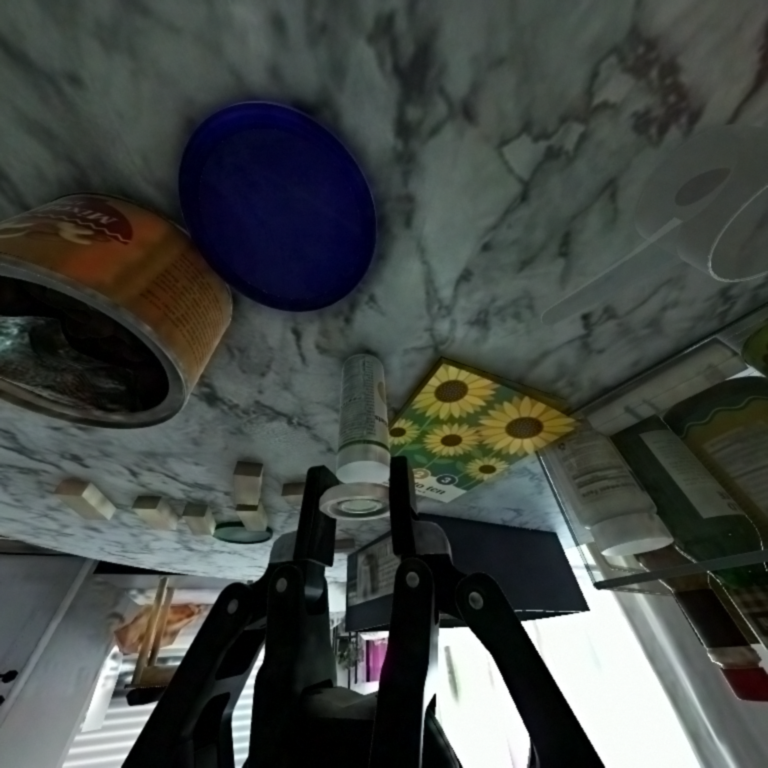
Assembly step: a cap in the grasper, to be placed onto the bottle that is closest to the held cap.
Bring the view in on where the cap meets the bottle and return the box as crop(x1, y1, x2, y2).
crop(270, 380, 420, 530)
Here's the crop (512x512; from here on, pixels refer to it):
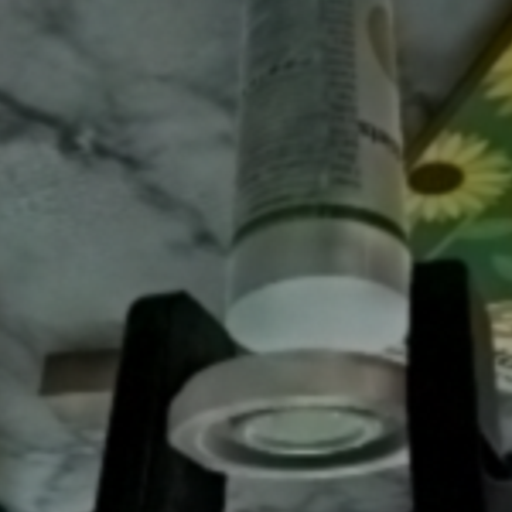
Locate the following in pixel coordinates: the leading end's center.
(306, 394)
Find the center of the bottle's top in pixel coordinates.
(320, 322)
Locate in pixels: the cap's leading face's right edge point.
(430, 391)
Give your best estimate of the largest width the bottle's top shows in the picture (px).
191 px
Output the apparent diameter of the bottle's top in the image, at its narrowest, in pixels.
87 px
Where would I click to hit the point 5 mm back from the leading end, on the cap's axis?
(306, 435)
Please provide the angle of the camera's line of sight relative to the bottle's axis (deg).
64°
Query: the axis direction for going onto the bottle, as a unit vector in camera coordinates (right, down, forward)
[-0.05, -0.72, 0.69]
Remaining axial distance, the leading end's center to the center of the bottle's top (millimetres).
18 mm
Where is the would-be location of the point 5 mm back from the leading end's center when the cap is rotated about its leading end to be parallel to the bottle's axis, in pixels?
(306, 434)
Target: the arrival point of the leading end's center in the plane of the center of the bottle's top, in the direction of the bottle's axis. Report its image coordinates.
(307, 264)
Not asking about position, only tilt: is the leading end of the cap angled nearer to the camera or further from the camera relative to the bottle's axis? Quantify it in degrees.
Nearer, 4°
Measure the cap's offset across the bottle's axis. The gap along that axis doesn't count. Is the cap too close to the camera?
Yes.
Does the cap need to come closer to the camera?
No.
